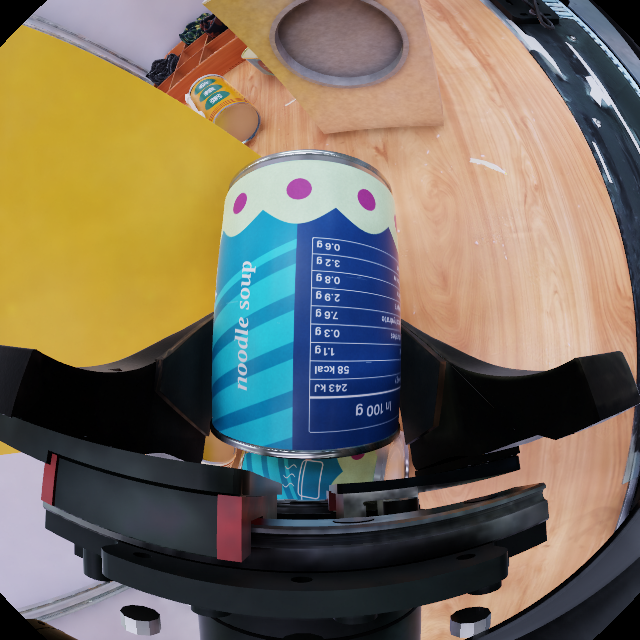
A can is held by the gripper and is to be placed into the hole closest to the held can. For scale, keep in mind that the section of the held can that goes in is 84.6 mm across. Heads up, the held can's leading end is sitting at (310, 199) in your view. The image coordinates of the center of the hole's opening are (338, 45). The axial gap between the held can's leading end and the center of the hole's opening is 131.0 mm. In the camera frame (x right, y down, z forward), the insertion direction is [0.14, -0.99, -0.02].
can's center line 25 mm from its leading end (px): (308, 244)
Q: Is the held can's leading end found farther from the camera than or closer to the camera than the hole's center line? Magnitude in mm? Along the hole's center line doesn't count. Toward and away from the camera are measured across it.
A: 0.7 mm closer
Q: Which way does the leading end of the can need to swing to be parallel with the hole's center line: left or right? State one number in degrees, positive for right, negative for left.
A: +6
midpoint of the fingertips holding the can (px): (307, 313)
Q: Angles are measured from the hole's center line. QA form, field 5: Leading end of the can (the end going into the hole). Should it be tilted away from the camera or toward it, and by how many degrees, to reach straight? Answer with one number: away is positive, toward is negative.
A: -8°
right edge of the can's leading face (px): (388, 207)
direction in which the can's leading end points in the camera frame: [0.02, -0.99, 0.11]
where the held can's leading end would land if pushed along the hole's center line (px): (338, 44)
